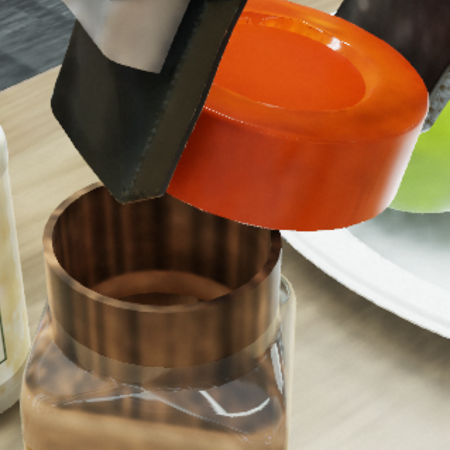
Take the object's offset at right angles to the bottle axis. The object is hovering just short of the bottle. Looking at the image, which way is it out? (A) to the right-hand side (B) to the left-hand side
A

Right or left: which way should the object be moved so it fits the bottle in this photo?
left

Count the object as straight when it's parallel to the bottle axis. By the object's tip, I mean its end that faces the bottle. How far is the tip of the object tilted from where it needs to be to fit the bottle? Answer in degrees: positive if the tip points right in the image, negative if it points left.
-14°

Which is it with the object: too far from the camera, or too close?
Too far from the camera, 5.8 mm.

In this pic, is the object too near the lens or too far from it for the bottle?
Too far
